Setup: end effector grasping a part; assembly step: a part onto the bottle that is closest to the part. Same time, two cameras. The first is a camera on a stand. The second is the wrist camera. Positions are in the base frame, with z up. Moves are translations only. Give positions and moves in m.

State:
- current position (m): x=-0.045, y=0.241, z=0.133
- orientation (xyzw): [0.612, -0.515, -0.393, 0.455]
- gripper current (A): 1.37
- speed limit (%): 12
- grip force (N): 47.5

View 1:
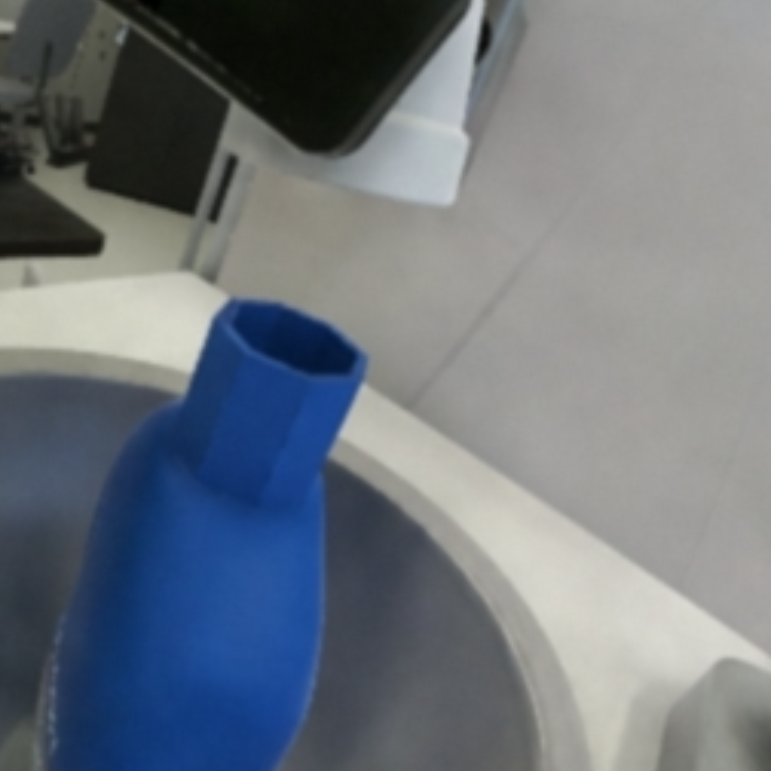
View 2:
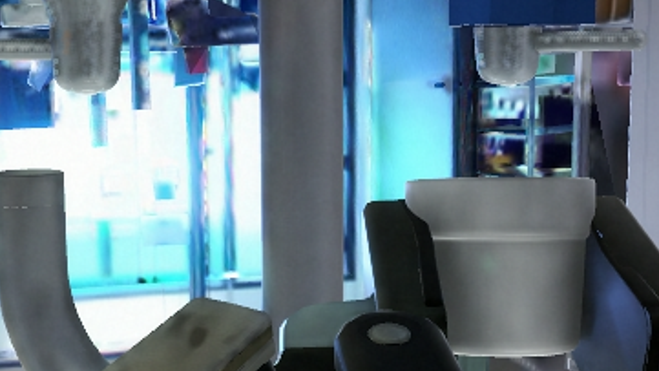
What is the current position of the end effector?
x=-0.045, y=0.241, z=0.133
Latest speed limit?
12%
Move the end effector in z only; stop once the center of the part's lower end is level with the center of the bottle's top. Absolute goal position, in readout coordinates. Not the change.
x=-0.045, y=0.241, z=0.112
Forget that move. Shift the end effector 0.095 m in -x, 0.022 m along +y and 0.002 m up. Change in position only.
x=-0.095, y=0.022, z=0.002
